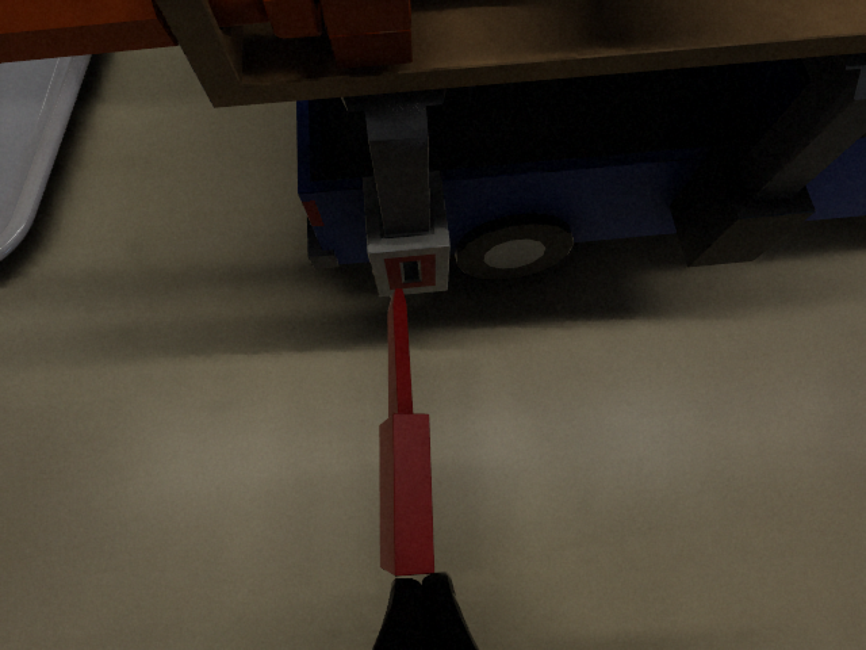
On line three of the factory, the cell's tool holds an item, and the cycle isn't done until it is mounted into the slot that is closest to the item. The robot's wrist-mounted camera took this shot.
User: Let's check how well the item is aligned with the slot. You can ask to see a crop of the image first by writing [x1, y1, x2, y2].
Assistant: [310, 210, 490, 390]
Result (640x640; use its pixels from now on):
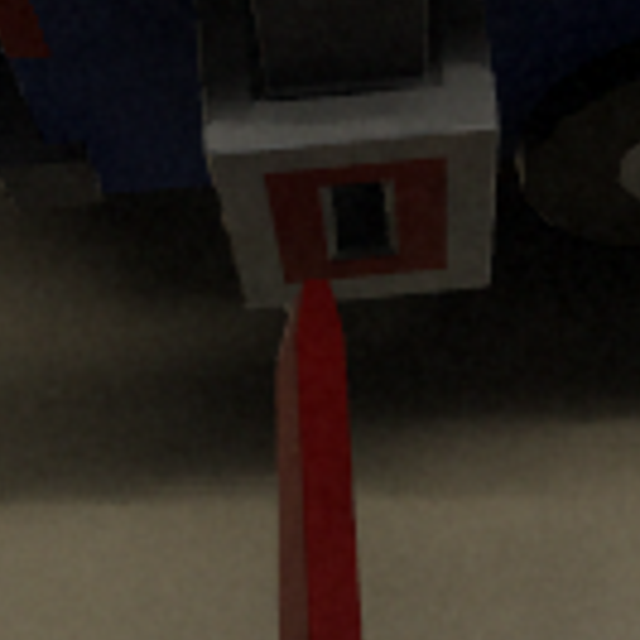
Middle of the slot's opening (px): (360, 222)
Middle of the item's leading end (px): (309, 291)
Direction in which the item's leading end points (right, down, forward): [-0.04, -0.95, 0.32]
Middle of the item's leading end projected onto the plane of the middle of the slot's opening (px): (304, 226)
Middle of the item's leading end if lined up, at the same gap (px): (366, 287)
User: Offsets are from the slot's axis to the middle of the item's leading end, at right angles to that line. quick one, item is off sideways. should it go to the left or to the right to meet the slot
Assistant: to the right
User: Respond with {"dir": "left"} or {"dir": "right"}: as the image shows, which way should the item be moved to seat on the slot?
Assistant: {"dir": "right"}
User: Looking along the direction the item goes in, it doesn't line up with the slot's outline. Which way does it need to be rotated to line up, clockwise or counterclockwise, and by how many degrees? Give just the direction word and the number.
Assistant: counterclockwise 16
